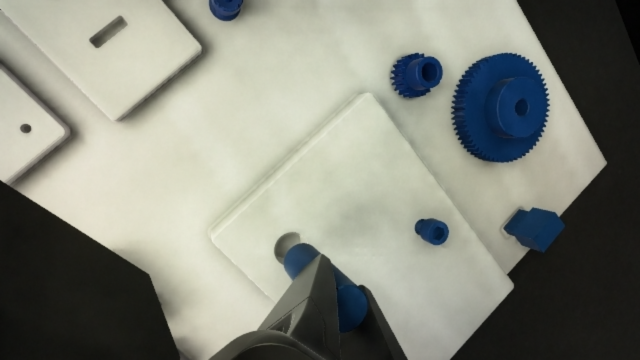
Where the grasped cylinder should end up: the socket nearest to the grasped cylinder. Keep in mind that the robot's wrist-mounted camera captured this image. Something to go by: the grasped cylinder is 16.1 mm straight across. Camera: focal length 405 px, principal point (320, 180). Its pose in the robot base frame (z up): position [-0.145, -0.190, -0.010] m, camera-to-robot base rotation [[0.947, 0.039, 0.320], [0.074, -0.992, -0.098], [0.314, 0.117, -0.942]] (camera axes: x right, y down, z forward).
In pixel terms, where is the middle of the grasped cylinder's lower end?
(301, 260)

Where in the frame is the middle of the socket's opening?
(291, 249)

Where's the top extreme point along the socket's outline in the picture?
(291, 232)

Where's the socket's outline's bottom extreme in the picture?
(291, 266)

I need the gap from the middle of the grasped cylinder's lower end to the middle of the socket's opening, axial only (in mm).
23 mm

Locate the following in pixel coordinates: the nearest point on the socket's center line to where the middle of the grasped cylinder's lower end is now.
(304, 263)

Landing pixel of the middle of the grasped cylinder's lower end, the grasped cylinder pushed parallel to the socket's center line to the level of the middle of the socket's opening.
(288, 246)

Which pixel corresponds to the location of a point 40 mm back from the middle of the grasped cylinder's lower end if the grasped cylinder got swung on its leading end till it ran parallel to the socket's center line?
(333, 296)

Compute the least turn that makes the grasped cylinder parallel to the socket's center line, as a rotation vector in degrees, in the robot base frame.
[-1, -1, 0]

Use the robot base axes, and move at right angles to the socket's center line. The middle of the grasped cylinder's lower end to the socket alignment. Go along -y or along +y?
-y

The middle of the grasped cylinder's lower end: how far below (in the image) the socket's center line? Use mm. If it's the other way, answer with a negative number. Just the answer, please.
-1

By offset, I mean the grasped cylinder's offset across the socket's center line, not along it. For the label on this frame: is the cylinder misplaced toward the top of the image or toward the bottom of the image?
Top

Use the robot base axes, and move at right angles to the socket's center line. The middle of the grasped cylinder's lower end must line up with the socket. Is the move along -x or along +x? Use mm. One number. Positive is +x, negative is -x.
1

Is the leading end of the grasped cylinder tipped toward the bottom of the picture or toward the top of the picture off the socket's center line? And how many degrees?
Up, 0.8°

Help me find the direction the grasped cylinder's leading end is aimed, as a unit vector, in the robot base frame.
[-0.02, 0.01, -1.00]

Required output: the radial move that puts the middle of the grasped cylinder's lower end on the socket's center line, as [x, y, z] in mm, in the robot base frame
[1.4, -1.3, 0.0]
